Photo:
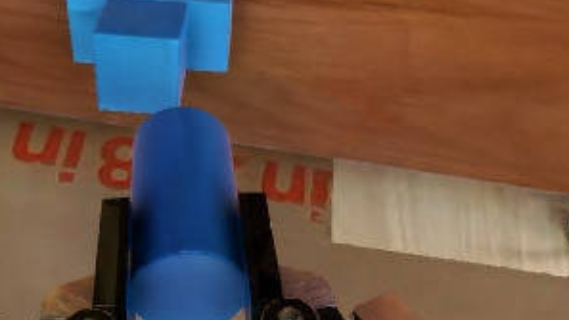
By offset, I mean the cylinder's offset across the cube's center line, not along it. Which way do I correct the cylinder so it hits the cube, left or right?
left
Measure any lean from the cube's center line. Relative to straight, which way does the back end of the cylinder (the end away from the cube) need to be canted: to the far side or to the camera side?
Far side
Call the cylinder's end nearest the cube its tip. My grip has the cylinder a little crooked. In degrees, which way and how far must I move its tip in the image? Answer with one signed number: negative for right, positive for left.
-7°
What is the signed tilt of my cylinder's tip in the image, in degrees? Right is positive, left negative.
-7°
